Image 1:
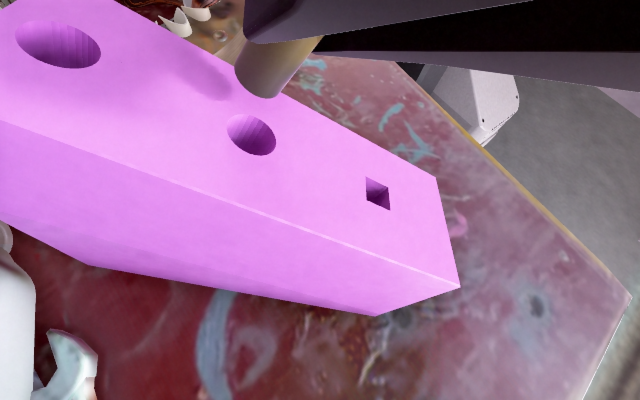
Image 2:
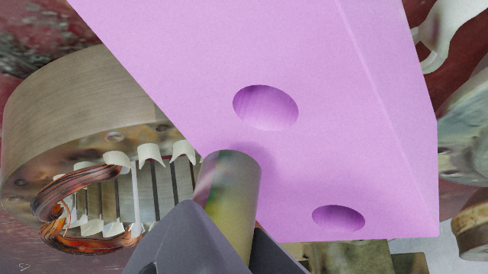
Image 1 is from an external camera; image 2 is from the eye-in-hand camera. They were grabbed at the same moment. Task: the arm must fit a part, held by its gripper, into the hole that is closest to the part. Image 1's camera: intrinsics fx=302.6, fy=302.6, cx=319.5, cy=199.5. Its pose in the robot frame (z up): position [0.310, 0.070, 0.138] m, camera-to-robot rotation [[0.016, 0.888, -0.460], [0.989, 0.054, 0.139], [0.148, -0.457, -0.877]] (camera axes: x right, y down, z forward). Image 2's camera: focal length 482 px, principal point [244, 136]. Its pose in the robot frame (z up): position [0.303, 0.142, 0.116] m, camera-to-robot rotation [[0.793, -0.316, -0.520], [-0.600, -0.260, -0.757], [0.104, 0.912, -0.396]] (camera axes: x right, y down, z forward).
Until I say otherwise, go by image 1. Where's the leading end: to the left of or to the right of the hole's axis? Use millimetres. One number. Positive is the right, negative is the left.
-5.6
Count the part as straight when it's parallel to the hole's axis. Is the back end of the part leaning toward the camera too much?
Yes
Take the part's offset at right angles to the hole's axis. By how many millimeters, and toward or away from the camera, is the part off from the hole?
7.2 mm away from the camera.
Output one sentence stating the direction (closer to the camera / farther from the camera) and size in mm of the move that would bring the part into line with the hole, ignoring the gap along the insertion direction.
Move it 7.2 mm closer to the camera.
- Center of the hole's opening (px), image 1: [252, 134]
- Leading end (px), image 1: [258, 77]
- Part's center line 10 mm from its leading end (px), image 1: [276, 49]
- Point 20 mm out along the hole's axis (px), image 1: [284, 79]
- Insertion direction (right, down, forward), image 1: [-0.52, 0.49, 0.70]
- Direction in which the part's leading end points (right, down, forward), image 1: [-0.57, 0.35, 0.74]
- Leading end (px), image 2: [231, 170]
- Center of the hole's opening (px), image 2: [265, 109]
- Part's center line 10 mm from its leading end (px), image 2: [223, 207]
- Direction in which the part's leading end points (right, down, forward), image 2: [0.14, -0.69, 0.71]
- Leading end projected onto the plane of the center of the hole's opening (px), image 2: [244, 128]
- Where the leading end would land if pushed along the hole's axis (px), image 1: [242, 109]
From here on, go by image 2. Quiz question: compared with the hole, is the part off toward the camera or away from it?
Away from it
